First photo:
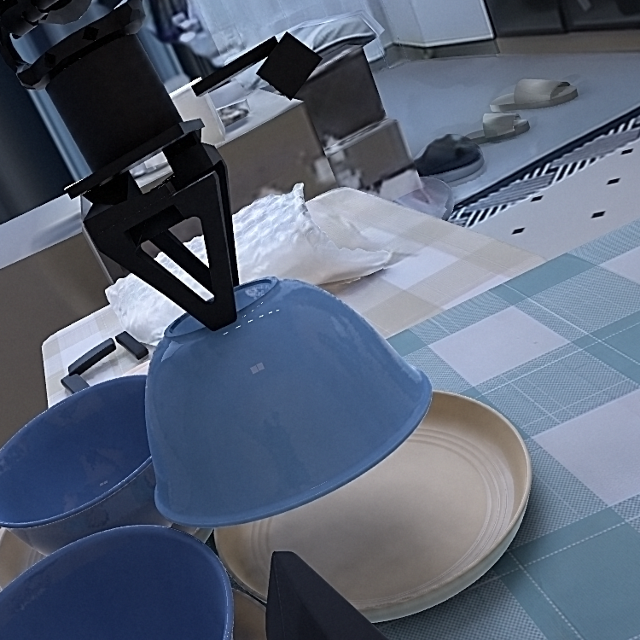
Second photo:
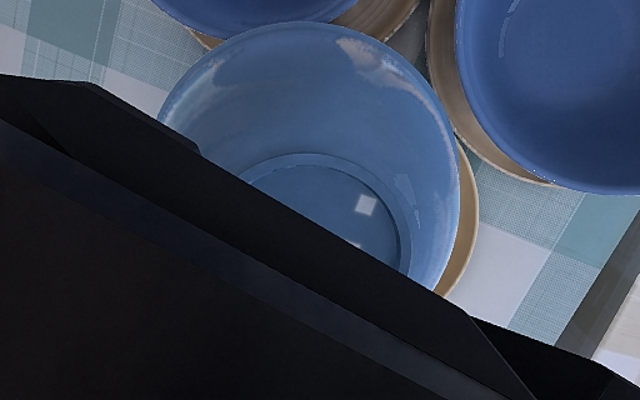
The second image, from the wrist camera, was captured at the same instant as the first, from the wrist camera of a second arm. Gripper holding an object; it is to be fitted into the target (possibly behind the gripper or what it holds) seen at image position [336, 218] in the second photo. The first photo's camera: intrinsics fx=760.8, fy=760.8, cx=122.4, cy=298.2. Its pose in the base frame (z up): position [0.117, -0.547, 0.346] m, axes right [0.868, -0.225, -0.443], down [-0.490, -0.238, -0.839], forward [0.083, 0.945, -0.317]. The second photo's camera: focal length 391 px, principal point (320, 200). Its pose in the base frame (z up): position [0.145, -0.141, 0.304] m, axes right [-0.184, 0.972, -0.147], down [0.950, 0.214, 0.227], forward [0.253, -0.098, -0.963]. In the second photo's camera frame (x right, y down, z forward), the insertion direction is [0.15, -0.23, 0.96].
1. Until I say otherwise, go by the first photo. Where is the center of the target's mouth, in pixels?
(358, 484)

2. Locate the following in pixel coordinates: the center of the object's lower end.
(286, 438)

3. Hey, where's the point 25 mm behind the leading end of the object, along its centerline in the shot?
(268, 401)

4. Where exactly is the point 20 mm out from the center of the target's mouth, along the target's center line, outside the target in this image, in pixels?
(347, 459)

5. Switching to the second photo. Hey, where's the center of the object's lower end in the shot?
(305, 190)

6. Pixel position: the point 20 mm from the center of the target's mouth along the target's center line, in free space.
(333, 226)

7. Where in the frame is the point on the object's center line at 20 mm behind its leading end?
(305, 200)

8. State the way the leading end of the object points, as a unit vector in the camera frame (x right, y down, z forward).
[-0.04, -0.28, 0.96]

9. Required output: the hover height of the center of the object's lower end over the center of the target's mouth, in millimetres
67.0 mm

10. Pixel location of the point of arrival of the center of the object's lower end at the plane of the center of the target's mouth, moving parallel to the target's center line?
(322, 171)

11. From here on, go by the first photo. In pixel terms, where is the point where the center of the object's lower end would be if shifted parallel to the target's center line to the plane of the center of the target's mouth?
(328, 524)

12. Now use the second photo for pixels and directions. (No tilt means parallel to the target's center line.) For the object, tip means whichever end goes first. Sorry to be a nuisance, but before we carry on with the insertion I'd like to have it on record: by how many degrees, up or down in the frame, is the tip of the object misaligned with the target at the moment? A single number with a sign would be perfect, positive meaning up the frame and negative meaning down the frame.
+3°

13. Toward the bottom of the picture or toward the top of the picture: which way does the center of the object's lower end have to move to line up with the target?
down

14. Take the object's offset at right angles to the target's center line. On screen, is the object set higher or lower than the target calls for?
higher

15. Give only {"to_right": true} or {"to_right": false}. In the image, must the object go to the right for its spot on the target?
{"to_right": true}

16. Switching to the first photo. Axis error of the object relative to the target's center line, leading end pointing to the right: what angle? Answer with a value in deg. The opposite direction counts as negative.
+2

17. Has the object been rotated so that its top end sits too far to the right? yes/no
no
